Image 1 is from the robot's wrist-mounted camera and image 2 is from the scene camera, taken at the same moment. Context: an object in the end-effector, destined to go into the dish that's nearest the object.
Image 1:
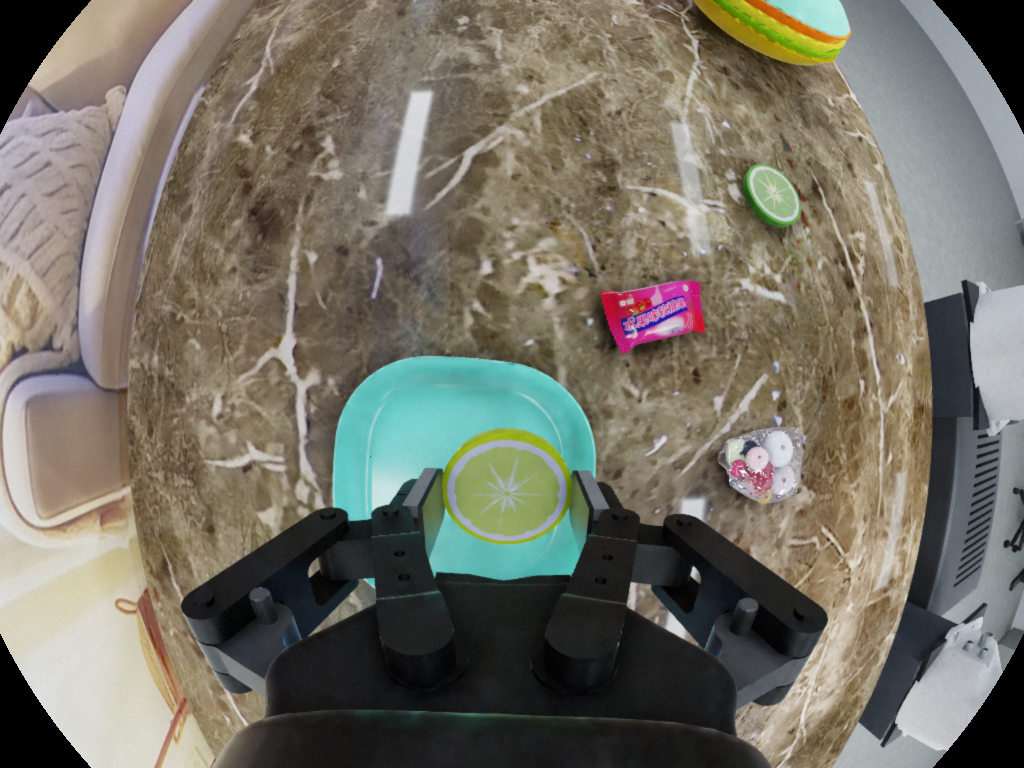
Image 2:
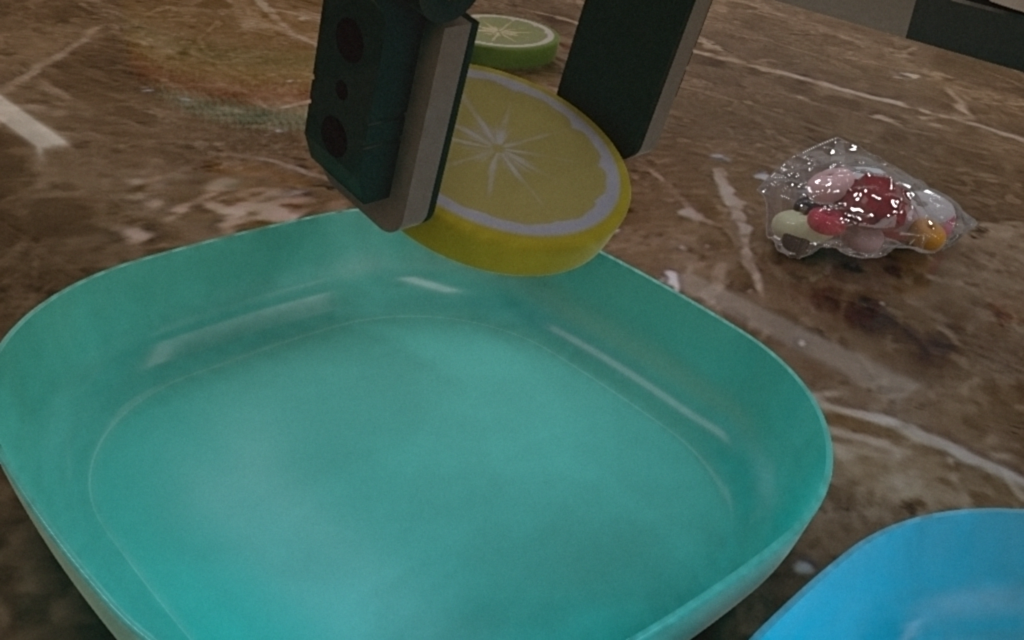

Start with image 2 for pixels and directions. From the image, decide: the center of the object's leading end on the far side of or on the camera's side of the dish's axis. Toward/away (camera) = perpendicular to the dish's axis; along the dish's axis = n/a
Far side

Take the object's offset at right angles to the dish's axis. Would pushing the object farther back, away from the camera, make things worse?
Yes

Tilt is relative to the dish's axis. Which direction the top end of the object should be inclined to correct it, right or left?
It should be inclined to the left.

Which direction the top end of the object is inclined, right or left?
It is inclined to the right.

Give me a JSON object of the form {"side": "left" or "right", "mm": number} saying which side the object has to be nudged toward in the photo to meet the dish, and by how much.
{"side": "left", "mm": 9.3}

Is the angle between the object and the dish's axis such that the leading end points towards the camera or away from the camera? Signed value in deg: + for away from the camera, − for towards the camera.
14

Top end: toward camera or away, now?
toward

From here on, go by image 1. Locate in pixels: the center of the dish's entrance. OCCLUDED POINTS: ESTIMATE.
[457, 494]

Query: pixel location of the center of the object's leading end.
[507, 483]

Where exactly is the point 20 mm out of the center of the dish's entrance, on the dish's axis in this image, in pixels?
[451, 504]

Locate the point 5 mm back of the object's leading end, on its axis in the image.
[507, 489]

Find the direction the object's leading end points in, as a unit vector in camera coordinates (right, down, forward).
[0.01, -0.27, 0.96]

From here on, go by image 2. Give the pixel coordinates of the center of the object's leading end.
[484, 182]

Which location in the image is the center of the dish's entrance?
[418, 380]

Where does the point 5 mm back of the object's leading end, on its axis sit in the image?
[493, 161]

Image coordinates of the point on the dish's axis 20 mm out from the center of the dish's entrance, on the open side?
[424, 281]

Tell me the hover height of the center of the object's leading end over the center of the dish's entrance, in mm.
28.1 mm

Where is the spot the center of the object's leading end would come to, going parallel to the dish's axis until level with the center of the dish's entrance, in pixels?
[473, 313]

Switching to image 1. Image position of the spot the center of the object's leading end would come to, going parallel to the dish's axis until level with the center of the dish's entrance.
[507, 472]
